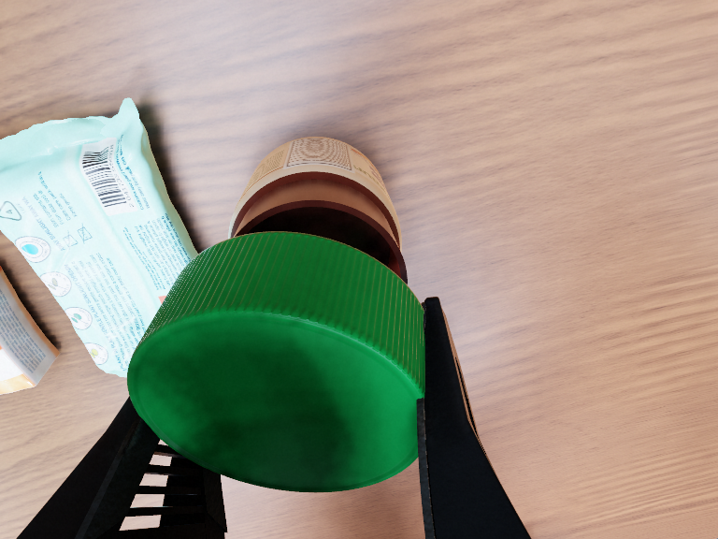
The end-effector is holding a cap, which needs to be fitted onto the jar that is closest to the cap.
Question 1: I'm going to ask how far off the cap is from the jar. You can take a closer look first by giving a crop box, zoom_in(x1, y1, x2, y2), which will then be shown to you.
zoom_in(90, 129, 500, 539)
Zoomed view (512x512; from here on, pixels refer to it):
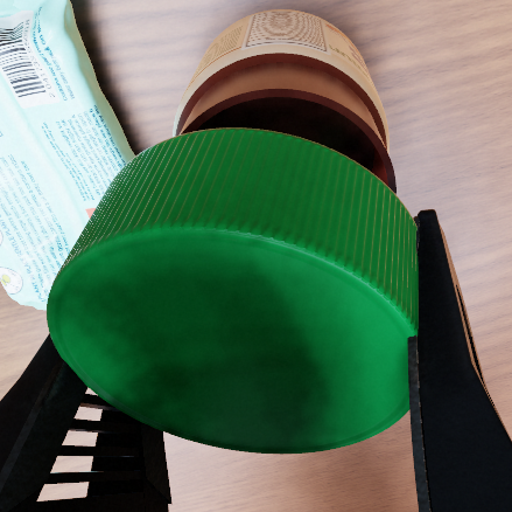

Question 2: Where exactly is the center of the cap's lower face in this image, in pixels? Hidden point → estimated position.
x=262, y=261

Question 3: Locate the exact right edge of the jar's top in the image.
x=396, y=206

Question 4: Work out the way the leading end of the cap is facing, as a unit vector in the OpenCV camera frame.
[0.09, -0.62, 0.78]

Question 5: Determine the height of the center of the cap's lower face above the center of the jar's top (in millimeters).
25.8 mm

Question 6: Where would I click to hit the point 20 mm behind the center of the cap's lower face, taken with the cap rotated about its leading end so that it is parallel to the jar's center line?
x=257, y=328

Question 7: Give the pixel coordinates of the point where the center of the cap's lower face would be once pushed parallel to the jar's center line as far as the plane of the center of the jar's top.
x=267, y=200

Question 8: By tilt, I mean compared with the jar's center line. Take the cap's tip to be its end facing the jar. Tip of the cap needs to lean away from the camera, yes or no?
Yes

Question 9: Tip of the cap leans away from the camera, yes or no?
No

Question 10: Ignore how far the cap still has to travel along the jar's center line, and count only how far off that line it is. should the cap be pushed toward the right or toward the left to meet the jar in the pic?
toward the right

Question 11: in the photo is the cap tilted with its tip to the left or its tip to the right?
right

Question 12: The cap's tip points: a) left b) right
b
